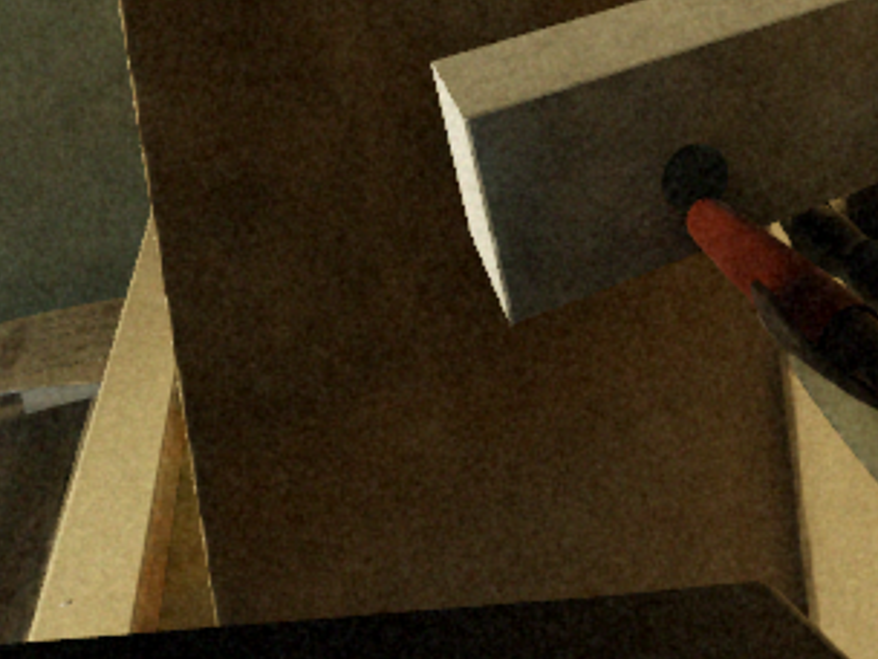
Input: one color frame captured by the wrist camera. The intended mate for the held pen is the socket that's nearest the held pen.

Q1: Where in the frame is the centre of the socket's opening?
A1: (695, 178)

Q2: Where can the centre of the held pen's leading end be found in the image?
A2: (705, 218)

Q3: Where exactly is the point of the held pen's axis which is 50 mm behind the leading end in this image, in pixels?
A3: (834, 327)

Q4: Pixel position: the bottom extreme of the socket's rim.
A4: (695, 214)

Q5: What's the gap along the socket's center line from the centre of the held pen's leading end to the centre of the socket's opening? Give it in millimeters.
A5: 4.0 mm

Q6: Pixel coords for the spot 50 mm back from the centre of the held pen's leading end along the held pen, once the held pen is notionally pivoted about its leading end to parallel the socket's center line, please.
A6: (818, 328)

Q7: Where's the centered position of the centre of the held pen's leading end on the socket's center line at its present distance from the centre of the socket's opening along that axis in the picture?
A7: (702, 185)

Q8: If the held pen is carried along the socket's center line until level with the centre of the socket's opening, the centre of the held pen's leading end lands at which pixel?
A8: (698, 211)

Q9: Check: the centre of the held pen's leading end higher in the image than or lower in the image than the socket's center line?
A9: lower

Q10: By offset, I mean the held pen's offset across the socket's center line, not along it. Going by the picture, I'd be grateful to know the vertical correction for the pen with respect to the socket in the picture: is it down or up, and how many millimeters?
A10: Up, 6.0 mm

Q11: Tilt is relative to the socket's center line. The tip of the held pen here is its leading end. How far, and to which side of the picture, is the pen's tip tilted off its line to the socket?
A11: 3° to the left

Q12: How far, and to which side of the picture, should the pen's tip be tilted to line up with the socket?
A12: 3° to the right
